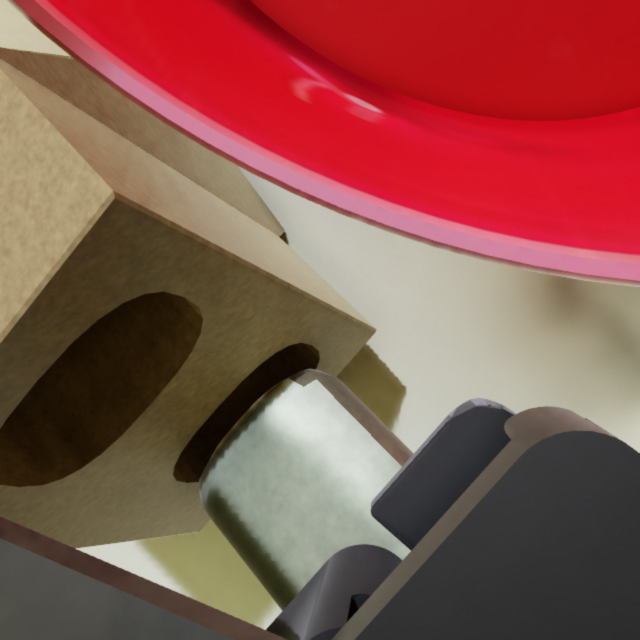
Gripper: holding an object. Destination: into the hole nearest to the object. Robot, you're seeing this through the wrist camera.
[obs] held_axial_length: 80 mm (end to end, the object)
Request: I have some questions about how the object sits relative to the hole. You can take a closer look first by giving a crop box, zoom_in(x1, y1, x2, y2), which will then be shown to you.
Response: zoom_in(110, 200, 450, 540)
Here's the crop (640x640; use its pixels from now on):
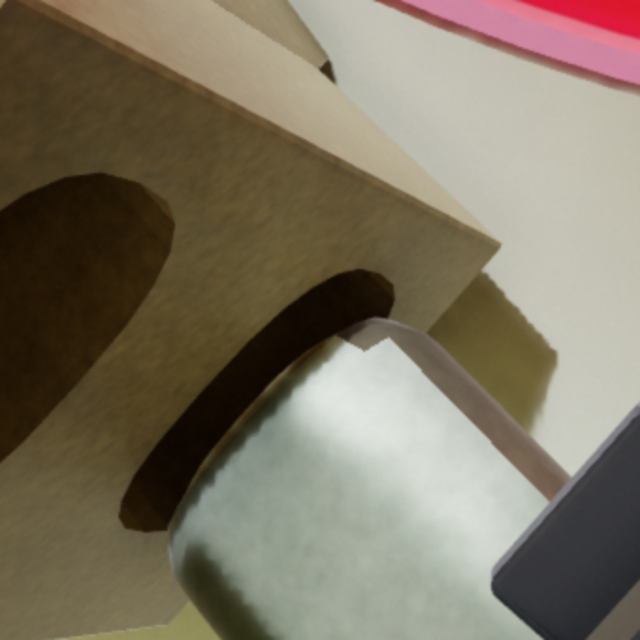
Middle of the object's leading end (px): [274, 421]
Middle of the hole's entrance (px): [261, 404]
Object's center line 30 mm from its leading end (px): [421, 587]
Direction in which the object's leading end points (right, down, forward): [-0.65, -0.63, 0.43]
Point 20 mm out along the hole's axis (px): [357, 515]
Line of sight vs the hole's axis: 66 degrees
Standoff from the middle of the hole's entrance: 1.1 mm
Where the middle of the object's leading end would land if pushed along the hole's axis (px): [268, 415]
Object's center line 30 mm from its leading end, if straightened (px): [419, 589]
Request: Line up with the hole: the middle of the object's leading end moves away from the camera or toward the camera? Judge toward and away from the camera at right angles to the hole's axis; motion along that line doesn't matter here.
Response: Toward
